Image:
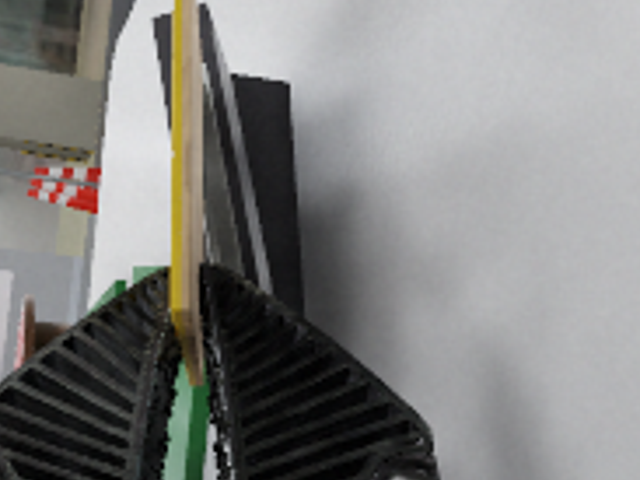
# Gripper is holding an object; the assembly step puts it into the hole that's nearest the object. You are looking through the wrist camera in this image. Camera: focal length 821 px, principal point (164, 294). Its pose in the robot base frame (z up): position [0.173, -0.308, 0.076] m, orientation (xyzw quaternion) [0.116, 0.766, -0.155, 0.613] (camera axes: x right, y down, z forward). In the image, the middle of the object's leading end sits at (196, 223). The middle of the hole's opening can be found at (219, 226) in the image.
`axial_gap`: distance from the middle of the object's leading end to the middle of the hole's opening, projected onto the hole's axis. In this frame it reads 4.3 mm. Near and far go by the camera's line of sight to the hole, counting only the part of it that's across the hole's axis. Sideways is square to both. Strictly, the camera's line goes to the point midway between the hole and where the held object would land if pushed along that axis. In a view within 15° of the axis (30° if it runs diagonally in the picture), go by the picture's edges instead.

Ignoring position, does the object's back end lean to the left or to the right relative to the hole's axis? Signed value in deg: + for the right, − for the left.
+9.1
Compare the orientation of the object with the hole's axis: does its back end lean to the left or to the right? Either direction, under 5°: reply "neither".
Right
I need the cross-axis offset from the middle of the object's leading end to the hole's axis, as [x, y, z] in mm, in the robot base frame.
[-2.0, -0.8, -3.7]
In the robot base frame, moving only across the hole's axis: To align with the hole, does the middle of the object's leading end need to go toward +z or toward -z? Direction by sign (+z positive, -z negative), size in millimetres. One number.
-3.7
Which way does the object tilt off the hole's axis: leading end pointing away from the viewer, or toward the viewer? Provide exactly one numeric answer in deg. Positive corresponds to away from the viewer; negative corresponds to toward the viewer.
+4.8
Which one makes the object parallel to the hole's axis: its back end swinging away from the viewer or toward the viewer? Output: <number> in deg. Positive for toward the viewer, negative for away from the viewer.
-4.8
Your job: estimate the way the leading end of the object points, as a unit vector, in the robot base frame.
[0.95, -0.06, -0.30]
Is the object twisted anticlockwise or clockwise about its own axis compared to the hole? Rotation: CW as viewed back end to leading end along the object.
Clockwise
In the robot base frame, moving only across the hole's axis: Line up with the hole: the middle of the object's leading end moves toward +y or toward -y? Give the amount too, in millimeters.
-y, 0.8 mm
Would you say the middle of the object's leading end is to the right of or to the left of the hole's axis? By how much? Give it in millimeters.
Left, 4.2 mm
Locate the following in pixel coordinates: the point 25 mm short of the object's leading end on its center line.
(190, 168)
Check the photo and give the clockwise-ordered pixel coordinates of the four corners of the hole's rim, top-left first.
(183, 88), (207, 81), (262, 387), (234, 392)
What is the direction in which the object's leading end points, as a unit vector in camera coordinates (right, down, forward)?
[0.08, 0.33, 0.94]
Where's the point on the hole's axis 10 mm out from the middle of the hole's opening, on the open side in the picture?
(210, 206)
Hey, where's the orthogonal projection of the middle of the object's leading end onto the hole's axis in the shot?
(215, 217)
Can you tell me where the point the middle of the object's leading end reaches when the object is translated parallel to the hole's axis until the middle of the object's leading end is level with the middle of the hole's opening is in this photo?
(200, 231)
